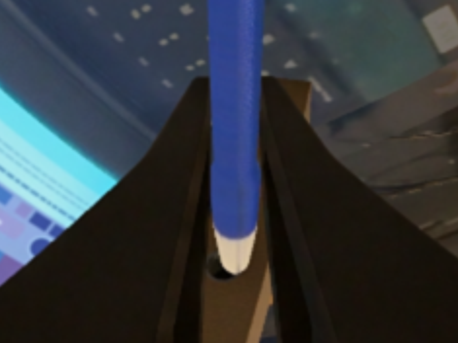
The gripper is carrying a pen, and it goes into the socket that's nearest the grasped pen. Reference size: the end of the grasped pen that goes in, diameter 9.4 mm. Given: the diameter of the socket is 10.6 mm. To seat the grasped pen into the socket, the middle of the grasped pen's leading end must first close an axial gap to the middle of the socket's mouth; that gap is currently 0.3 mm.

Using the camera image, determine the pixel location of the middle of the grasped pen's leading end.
(235,270)
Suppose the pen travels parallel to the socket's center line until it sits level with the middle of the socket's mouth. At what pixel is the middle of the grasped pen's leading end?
(235,270)
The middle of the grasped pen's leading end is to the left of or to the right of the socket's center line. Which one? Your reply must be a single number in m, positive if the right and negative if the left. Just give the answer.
0.0034
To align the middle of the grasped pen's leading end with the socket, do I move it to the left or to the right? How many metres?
0.0034 m left
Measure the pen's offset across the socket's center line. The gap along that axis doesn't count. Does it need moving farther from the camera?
Yes.
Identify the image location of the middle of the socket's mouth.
(223,265)
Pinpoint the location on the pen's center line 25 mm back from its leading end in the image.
(235,237)
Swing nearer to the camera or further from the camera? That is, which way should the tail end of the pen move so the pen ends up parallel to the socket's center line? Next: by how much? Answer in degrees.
1° further
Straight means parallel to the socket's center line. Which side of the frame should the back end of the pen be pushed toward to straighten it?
Left
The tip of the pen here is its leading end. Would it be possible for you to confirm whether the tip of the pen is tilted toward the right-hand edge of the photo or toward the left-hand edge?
It is tilted toward the left-hand edge.
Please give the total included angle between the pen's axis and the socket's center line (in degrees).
4
